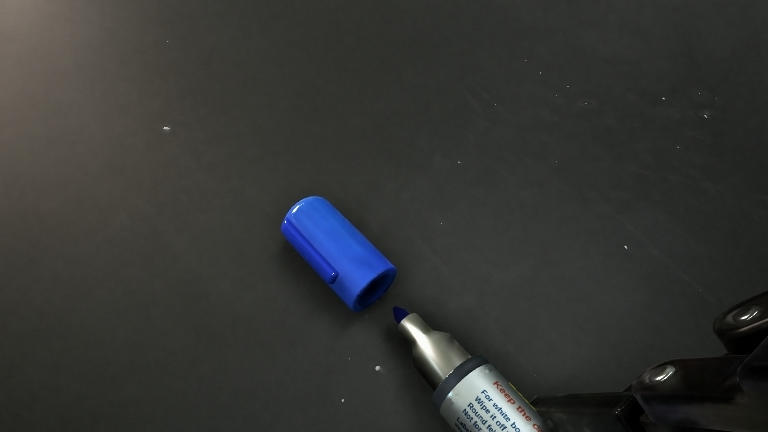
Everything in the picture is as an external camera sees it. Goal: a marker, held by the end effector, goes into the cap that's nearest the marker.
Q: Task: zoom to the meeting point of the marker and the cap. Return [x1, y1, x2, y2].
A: [350, 240, 480, 370]
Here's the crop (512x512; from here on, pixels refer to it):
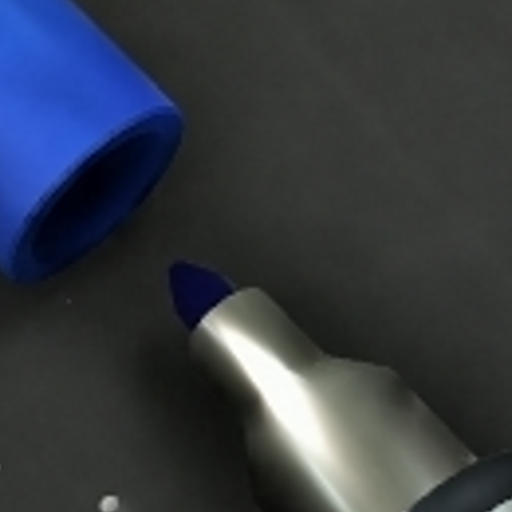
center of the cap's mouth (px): (99, 198)
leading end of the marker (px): (173, 266)
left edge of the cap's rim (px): (34, 262)
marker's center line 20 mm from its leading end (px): (351, 466)
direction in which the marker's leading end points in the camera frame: [-0.59, -0.57, 0.57]
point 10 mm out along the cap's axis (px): (192, 294)
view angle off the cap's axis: 72 degrees
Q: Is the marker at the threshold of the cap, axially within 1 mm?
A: no
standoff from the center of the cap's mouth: 7.0 mm
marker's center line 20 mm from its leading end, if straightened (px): (369, 468)
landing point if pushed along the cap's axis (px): (110, 200)
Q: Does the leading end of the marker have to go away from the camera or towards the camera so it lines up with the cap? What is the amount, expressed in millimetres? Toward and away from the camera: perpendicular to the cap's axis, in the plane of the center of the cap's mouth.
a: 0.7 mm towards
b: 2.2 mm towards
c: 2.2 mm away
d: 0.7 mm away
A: b
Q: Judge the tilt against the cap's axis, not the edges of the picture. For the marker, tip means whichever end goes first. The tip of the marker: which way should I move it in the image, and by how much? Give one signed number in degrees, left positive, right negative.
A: 2°
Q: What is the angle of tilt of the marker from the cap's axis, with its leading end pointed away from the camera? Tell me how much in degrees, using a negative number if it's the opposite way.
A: 11
